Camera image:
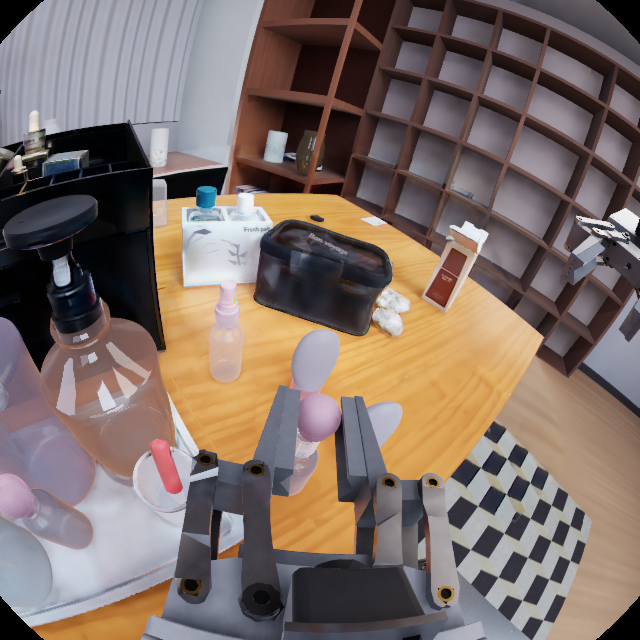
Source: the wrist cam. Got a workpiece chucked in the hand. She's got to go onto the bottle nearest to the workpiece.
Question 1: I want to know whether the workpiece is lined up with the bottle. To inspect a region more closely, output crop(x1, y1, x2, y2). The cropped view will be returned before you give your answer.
crop(280, 370, 380, 470)
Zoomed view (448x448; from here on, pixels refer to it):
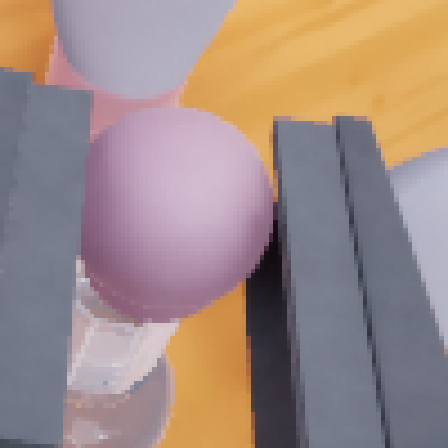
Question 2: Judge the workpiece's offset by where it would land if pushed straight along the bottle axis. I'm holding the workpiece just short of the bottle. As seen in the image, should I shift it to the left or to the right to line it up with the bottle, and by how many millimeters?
To the left, 2.9 mm
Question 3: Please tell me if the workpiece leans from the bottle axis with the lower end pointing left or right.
right
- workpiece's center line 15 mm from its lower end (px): [173, 200]
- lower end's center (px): [154, 257]
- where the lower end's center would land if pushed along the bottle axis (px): [148, 270]
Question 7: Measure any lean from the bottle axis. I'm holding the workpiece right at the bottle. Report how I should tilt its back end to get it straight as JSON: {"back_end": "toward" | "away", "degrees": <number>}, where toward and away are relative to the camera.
{"back_end": "away", "degrees": 2}
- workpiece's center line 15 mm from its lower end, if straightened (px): [181, 198]
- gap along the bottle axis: 3.7 mm
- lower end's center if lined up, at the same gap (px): [128, 260]
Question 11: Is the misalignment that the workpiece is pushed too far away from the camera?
Yes
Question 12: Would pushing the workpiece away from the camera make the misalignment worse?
Yes
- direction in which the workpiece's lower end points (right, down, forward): [-0.17, 0.75, 0.64]
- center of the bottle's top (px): [122, 273]
